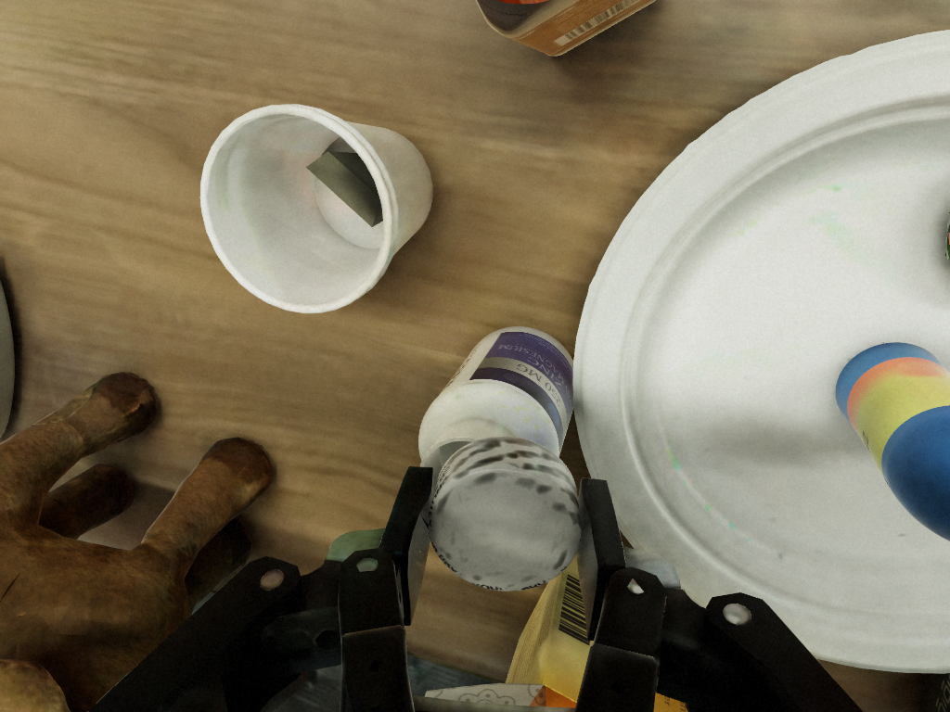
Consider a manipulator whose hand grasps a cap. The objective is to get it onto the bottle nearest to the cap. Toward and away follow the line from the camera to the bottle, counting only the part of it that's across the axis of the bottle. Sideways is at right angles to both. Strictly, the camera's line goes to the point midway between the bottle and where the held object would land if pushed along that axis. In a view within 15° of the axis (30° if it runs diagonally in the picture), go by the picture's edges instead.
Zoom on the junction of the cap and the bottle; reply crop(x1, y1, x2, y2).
crop(370, 370, 680, 680)
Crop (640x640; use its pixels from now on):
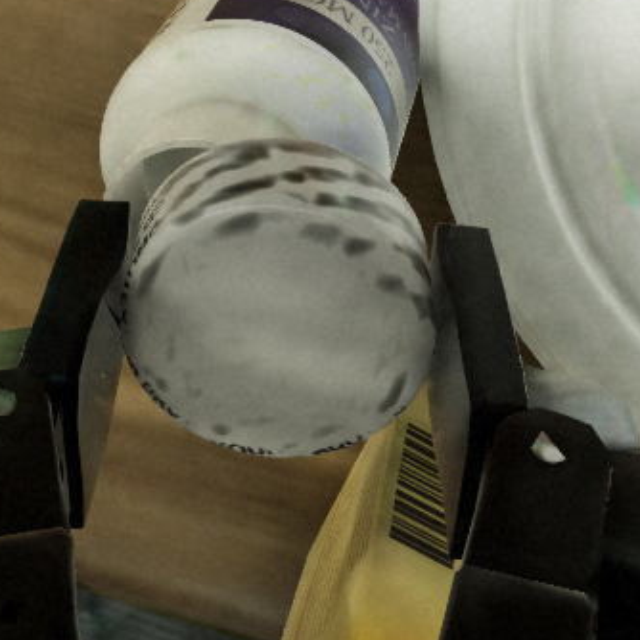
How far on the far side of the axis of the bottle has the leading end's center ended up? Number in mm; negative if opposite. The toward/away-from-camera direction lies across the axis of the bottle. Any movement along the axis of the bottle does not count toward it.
-7
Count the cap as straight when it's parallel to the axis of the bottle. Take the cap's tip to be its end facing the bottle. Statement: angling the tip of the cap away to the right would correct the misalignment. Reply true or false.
true
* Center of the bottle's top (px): (204, 237)
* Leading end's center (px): (280, 256)
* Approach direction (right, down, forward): [0.26, -0.35, 0.90]
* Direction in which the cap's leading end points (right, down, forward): [0.09, -0.38, 0.92]
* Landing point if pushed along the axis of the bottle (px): (291, 230)
